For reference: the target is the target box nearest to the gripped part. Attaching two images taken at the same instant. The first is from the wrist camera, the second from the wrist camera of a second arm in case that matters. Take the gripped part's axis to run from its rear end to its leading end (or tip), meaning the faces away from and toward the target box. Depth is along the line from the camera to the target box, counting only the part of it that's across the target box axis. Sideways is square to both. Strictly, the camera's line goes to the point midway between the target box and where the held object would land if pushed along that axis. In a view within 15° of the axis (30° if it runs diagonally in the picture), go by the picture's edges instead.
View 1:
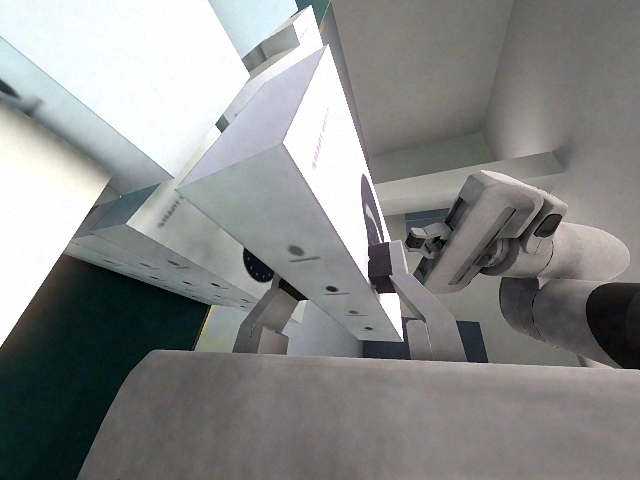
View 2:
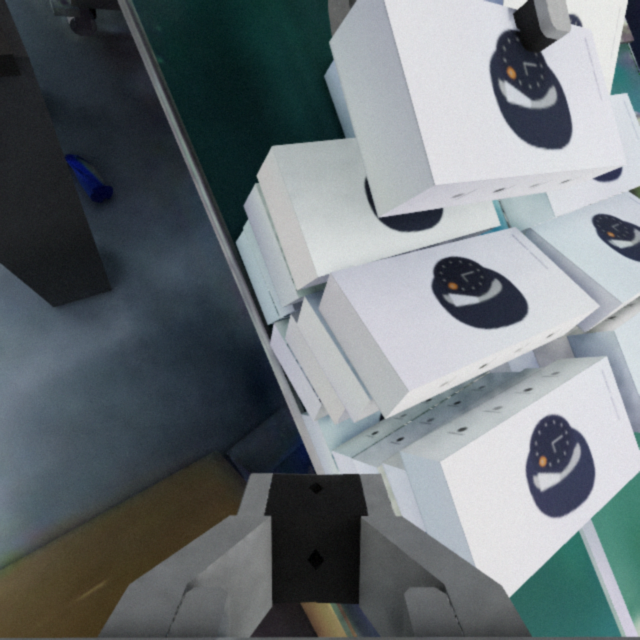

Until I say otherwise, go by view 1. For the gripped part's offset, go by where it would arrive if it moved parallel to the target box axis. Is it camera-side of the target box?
Yes.

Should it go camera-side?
No.

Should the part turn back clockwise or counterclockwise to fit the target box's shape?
counterclockwise

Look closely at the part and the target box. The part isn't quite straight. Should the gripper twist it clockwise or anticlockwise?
anticlockwise

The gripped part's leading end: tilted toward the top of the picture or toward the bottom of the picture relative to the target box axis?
Down

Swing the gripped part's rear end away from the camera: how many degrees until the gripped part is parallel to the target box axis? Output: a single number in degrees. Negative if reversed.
1

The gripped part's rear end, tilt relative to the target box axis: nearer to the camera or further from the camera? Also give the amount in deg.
Nearer, 1°
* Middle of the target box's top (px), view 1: [267, 246]
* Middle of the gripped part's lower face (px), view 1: [323, 243]
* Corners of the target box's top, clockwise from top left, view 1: [212, 122], [315, 254], [301, 324], [124, 223]
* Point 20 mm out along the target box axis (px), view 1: [289, 245]
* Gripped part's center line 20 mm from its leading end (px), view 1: [353, 238]
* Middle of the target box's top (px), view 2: [402, 190]
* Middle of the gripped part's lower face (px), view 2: [470, 130]
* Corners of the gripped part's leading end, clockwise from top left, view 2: [328, 42], [533, 70], [565, 189], [378, 217]
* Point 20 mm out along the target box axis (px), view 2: [422, 176]
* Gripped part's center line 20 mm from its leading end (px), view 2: [503, 108]
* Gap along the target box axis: 5.34 cm
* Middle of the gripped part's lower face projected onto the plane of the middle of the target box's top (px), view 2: [409, 178]
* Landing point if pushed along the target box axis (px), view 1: [257, 249]

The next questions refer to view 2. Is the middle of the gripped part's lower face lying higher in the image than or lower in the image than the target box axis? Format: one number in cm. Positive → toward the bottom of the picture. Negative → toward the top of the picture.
-0.40

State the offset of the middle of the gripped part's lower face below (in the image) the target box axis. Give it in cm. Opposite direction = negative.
-0.40
